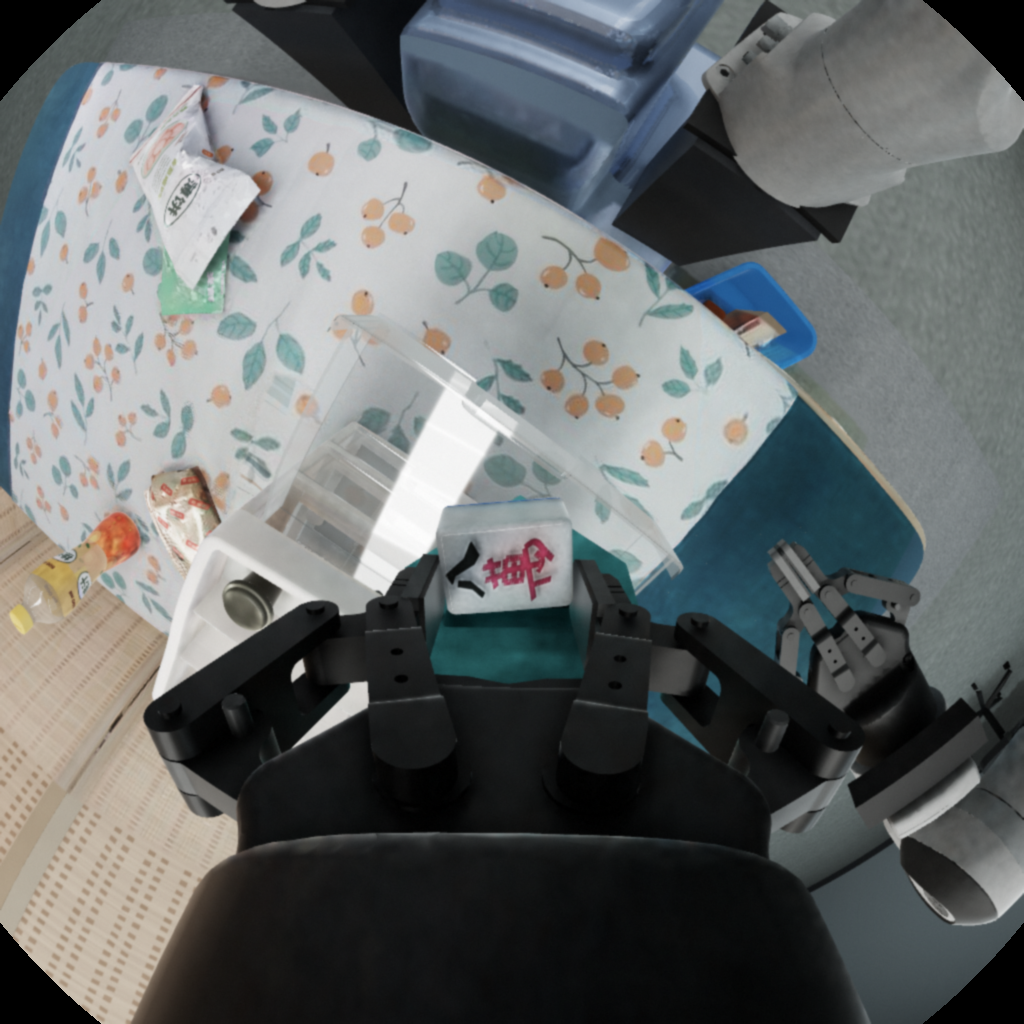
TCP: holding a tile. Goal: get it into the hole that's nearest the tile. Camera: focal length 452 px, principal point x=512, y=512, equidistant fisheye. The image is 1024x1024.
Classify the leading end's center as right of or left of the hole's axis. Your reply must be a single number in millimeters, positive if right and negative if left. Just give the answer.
0.2
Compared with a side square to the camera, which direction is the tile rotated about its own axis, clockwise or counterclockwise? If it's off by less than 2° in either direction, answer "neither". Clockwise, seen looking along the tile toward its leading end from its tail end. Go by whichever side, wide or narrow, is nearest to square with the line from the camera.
neither
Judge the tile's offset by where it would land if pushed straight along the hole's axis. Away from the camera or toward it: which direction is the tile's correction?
Away from the camera.
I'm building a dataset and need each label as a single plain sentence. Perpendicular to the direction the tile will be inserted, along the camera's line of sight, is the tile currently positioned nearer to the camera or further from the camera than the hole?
It is positioned nearer to the camera.
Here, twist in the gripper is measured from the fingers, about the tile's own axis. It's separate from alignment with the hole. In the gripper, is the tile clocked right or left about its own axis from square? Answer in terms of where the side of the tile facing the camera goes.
right
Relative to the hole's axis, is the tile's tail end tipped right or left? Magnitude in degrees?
left, 1°
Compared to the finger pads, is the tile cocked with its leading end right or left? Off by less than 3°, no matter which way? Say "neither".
right
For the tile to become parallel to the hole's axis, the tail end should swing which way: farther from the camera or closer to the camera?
closer
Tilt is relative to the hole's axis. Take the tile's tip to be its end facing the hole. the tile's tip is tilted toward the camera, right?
yes
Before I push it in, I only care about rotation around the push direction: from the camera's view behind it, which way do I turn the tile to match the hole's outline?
Clockwise
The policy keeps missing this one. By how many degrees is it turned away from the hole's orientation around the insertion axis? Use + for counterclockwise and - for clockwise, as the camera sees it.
5°
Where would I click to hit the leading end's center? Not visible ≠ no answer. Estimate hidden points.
x=509, y=596
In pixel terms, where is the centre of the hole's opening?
x=509, y=605
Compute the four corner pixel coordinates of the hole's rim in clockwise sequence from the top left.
x=453, y=585, x=571, y=584, x=575, y=626, x=441, y=626
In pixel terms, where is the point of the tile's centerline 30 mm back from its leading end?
x=503, y=520
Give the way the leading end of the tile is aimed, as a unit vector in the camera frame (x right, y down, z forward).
[0.07, 0.92, 0.37]
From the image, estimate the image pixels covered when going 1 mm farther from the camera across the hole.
1.6
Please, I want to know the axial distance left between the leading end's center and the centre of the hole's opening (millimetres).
7.8 mm
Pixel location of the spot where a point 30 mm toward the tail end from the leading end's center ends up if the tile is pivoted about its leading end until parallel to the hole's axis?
x=504, y=522
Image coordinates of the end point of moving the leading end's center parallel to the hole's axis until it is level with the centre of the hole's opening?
x=510, y=613
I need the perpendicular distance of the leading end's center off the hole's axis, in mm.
4.8 mm
